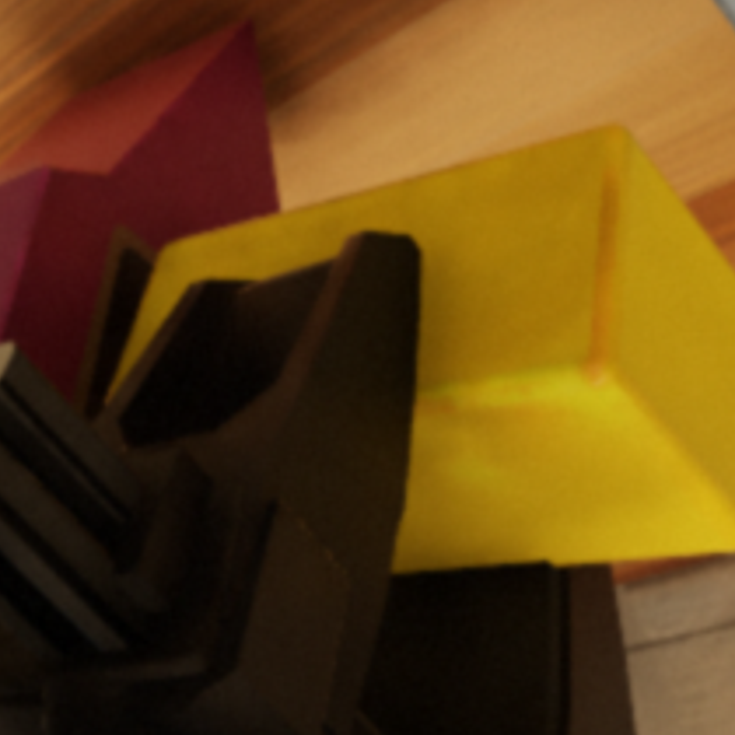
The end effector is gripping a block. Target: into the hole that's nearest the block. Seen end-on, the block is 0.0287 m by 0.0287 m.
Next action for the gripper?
Swing the block's back end 4 degrees up in the image and 3 degrees away from the camera, pivoting on its leading end. Twist it 5 degrees counterclockwise, as seen from its back end. Then slide it straight in.
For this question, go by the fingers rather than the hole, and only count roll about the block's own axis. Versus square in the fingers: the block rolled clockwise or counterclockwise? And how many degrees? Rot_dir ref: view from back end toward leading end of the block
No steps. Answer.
counterclockwise, 6 degrees
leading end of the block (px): [197, 413]
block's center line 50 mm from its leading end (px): [589, 344]
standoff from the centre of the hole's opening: 2.3 mm
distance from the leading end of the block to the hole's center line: 0.2 mm
